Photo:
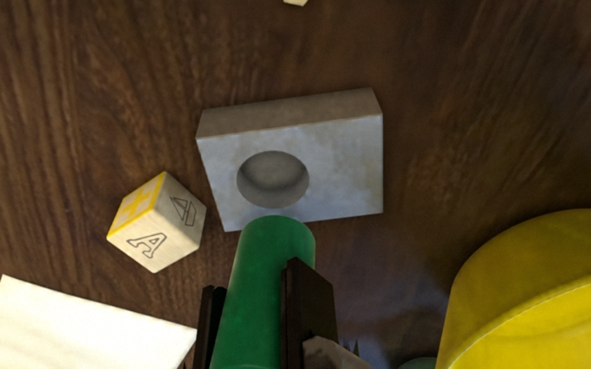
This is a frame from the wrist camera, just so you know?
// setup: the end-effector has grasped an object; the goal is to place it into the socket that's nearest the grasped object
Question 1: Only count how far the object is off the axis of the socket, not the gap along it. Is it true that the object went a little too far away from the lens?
Yes
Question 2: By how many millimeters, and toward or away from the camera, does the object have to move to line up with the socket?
10.6 mm toward the camera.
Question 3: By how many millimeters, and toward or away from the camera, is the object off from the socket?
10.6 mm away from the camera.
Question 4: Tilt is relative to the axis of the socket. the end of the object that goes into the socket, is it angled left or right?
right
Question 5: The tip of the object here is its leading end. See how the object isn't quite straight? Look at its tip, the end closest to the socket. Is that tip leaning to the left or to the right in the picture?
Right
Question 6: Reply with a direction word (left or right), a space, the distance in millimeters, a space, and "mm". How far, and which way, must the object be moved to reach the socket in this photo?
left 1.7 mm
